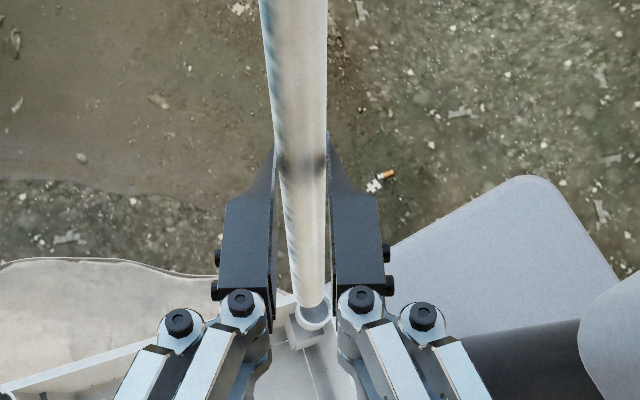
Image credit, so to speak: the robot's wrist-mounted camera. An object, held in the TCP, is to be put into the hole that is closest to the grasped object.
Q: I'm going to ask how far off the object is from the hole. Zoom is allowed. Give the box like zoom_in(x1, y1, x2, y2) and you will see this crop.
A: zoom_in(240, 240, 350, 350)
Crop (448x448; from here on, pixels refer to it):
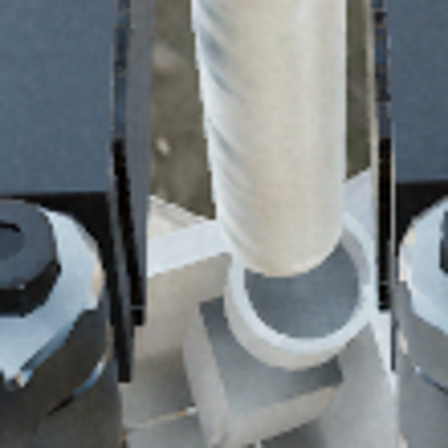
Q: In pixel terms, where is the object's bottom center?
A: [280, 217]
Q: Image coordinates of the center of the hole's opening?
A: [306, 276]
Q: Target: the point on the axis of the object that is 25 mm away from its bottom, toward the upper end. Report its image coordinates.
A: [276, 136]
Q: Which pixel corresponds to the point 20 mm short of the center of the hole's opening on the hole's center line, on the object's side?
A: [316, 260]
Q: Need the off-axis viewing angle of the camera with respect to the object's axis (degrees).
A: 19
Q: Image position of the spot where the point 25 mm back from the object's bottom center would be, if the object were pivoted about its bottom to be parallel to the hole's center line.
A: [291, 189]
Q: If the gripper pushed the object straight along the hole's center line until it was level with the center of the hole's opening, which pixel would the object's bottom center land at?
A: [273, 236]
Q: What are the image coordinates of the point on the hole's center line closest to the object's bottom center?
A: [316, 260]
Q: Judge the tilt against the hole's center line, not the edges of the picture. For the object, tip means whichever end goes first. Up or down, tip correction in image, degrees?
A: Up 13°
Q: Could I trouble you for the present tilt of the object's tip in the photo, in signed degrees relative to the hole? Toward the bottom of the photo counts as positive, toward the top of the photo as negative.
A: +13°
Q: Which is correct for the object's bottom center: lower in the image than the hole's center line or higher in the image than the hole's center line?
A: higher
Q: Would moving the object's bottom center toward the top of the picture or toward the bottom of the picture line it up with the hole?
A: down
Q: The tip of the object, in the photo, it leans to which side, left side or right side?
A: right
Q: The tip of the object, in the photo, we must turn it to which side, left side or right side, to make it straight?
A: left
